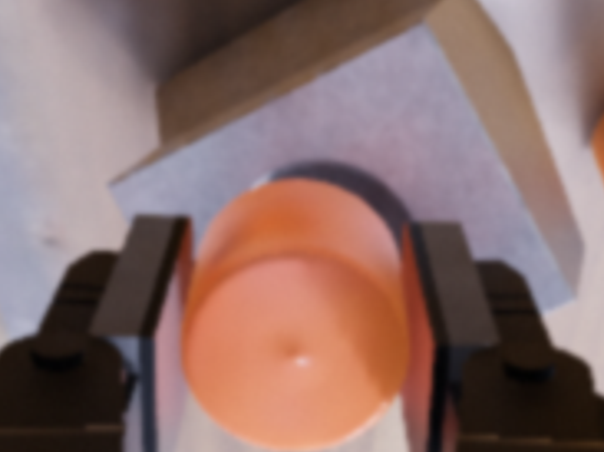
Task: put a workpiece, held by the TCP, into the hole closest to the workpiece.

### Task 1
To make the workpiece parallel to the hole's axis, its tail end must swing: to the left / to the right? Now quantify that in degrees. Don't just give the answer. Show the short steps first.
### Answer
Leading end at [297, 277]
20 mm back along its center line: [294, 339]
If it were straight, that would be at [252, 337]
The difference has a component of 41.6 px to the right
At about 8.24 px/mm, that's 41.6 / 8.24 = 5.0 mm
Its tail end leans asin(5.0 / 20) = 14° that way, so its leading end points to the left
Answer: Left, 14 deg
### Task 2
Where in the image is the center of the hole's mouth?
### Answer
[325, 254]
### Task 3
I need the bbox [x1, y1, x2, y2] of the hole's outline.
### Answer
[231, 159, 422, 343]
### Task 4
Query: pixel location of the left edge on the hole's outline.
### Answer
[231, 245]
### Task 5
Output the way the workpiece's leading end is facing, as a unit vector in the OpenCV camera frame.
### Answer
[0.00, -0.20, 0.98]
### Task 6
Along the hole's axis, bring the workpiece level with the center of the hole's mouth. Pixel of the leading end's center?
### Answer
[325, 240]
